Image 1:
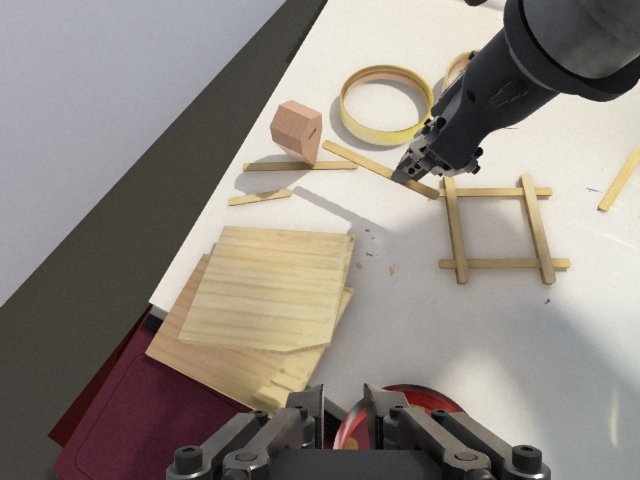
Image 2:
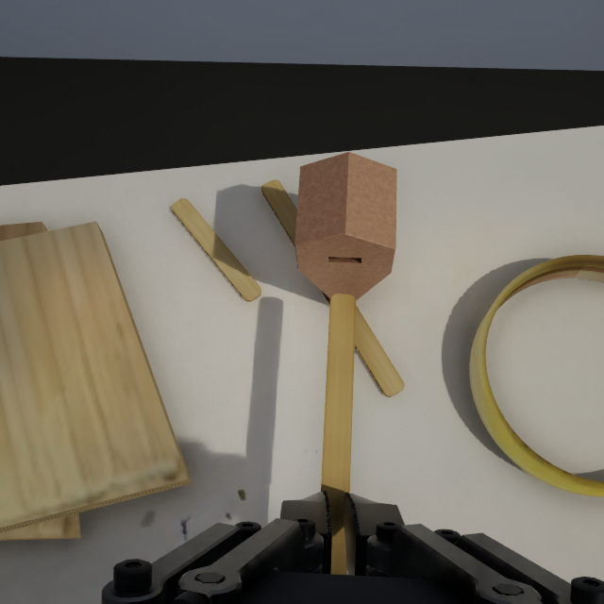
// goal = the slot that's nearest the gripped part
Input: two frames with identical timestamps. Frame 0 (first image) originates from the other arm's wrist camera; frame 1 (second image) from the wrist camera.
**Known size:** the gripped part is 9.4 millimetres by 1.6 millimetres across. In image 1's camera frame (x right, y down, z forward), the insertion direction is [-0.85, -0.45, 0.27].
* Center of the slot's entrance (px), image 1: (312, 134)
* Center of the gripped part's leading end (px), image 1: (323, 143)
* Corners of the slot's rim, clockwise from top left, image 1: (315, 128), (315, 131), (308, 140), (308, 137)
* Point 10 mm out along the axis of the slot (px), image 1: (321, 138)
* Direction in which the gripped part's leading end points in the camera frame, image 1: [-0.85, -0.45, 0.27]
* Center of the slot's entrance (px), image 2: (344, 260)
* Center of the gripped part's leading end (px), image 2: (343, 294)
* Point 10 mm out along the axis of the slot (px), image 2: (343, 285)
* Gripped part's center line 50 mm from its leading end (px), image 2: (337, 431)
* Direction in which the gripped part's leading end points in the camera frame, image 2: [0.06, -0.93, 0.37]
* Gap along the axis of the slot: 12 mm
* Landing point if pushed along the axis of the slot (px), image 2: (344, 266)
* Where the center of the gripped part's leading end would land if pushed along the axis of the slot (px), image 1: (312, 138)
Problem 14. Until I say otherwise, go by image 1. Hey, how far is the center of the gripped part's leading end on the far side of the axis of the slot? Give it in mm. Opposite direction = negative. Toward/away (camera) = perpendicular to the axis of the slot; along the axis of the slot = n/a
4
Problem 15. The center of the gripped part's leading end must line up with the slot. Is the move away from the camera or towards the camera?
Towards
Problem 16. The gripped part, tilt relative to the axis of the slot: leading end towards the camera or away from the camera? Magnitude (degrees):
0°
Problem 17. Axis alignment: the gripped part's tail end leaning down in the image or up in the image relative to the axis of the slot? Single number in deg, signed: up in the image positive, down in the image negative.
0
